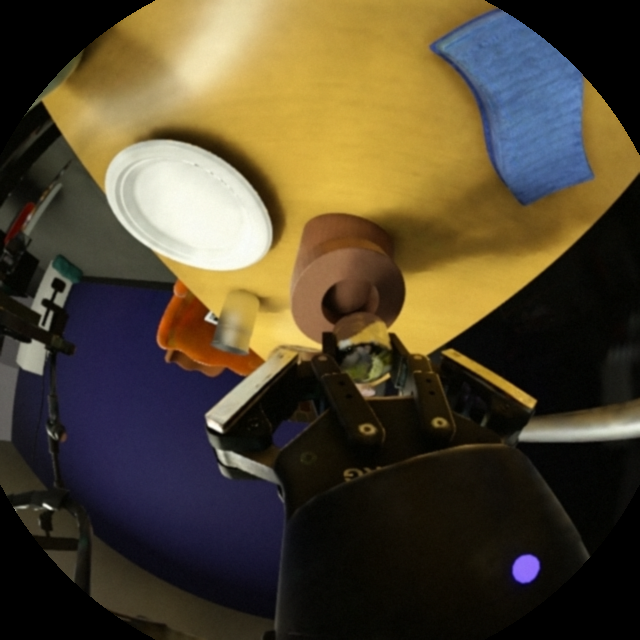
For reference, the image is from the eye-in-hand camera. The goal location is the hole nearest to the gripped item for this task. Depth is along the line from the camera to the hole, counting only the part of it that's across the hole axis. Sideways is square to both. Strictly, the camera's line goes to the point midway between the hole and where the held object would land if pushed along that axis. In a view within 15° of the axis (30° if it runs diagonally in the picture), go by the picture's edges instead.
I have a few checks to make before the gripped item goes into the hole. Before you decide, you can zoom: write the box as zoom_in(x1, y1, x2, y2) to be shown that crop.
zoom_in(290, 250, 460, 420)
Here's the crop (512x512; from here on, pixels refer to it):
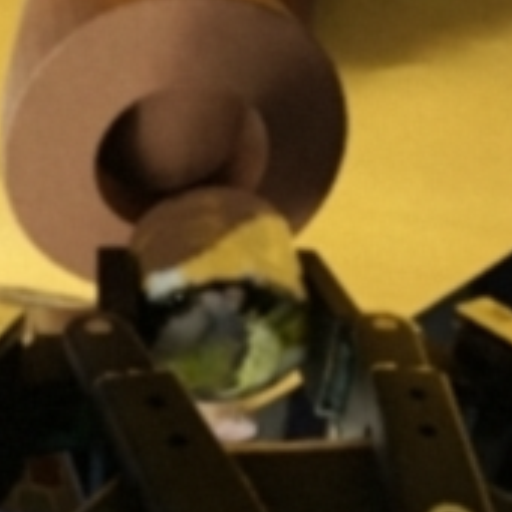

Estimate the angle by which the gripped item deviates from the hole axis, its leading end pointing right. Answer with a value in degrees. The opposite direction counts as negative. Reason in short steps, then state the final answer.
Leading end at (209, 254)
30 mm back along its center line: (222, 350)
If it were straight, that would be at (242, 348)
The difference has a component of 19.6 px left
At about 4.91 px/mm, that's 19.6 / 4.91 = 4.0 mm
Its tail end leans asin(4.0 / 30) = 8° that way, so its leading end points right
Answer: 8

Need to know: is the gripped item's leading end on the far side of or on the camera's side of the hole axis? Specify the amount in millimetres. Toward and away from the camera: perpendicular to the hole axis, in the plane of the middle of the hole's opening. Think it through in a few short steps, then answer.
Leading end at (209, 254), hole at (182, 163)
Gap along the axis ≈ 20.8 mm
Pushed straight in, it lands at (189, 201)
Its miss has a component of 38.3 px away from the camera
Scale that way ≈ 3.19 px/mm
Offset = 38.3 / 3.19 = 12.0 mm
Answer: far side, 12.0 mm
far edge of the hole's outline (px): (206, 226)
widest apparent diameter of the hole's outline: 178 px
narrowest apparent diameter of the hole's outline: 144 px
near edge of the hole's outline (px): (154, 90)
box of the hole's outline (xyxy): [93, 83, 267, 233]
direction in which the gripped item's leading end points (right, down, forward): [0.03, -0.61, 0.80]
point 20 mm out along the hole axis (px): (201, 212)
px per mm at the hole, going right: 4.1
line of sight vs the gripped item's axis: 41°
